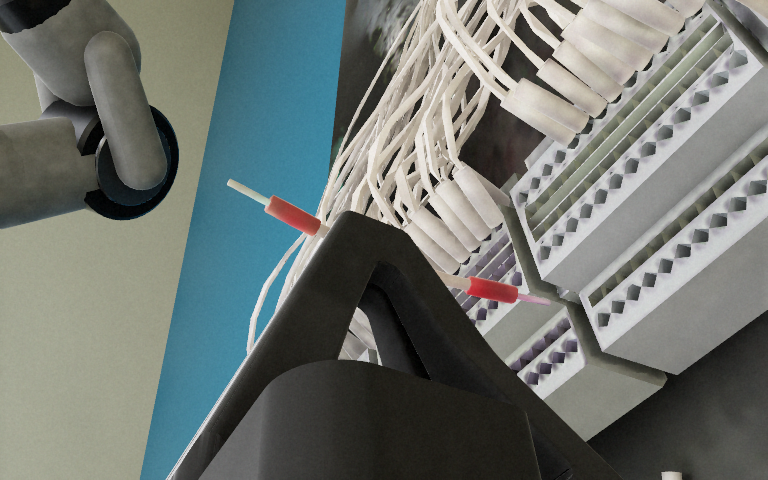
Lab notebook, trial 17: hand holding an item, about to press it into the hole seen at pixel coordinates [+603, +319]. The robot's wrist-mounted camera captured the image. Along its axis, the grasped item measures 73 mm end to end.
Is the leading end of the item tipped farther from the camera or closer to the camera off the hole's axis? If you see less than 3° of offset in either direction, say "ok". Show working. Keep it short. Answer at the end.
If it were straight, the item would be seen about 50° from end-on
It's seen about 56° from end-on
Its rear end leans 56 - 50 = 6° farther from the camera, so its leading end points closer to the camera
Answer: Closer

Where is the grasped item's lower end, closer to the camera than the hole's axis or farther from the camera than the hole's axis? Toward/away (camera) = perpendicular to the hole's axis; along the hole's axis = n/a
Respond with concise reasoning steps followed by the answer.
Leading end at (549, 303), hole at (603, 319)
Gap along the axis ≈ 22.4 mm
Pushed straight in, it lands at (622, 328)
Its miss has a component of 20.9 px closer to the camera
Scale that way ≈ 3.15 px/mm
Offset = 20.9 / 3.15 = 6.6 mm
Answer: Closer

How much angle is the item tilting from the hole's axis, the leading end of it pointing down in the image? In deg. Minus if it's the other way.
1
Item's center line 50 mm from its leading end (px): (341, 226)
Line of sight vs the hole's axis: 46°
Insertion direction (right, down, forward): [0.85, 0.29, 0.44]
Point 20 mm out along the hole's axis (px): (539, 298)
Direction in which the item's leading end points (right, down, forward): [0.88, 0.33, 0.35]
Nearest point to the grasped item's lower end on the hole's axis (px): (531, 295)
